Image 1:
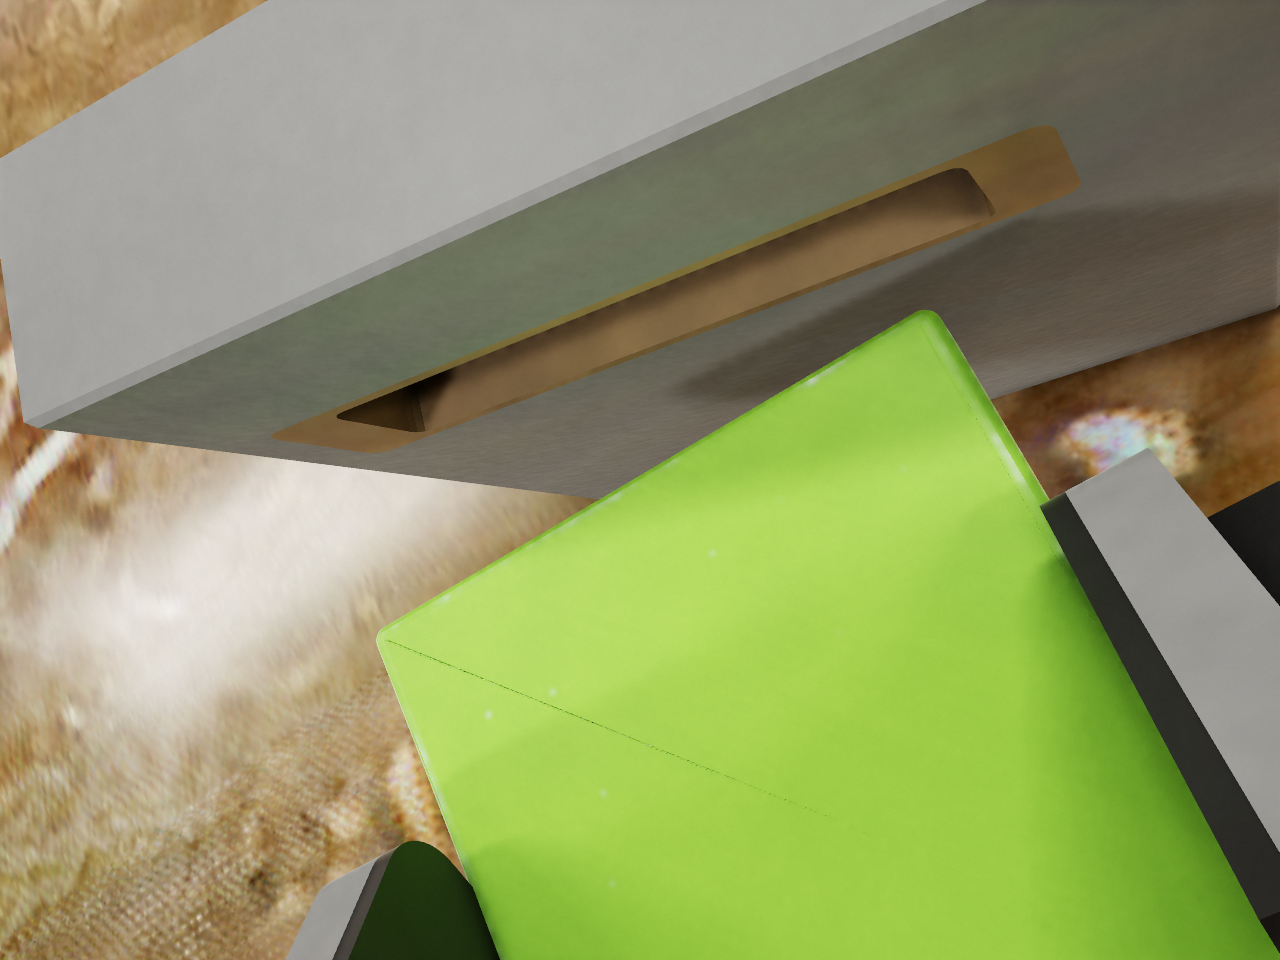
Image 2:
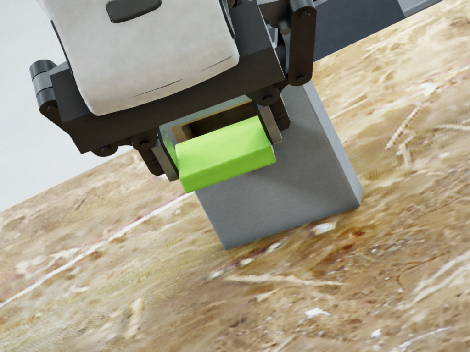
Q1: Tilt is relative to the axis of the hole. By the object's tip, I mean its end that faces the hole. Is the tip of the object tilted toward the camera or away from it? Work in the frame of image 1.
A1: away
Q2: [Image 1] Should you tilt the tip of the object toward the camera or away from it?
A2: toward
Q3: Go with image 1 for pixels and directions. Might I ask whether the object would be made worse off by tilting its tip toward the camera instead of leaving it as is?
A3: No
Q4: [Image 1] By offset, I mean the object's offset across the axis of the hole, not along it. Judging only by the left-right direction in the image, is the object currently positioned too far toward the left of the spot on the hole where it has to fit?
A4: Yes
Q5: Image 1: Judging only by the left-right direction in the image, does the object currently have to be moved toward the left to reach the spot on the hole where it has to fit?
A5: No
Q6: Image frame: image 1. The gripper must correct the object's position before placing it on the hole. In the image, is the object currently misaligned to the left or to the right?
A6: To the left
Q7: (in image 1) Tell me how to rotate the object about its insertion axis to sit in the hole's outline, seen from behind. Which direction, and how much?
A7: Counterclockwise, 5 degrees
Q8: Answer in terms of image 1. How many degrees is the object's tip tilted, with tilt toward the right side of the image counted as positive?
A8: -11°
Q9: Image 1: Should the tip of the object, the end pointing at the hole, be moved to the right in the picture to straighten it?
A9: Yes
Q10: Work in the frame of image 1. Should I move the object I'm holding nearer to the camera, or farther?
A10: I should move it nearer.
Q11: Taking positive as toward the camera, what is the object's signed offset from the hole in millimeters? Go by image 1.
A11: -3.6 mm
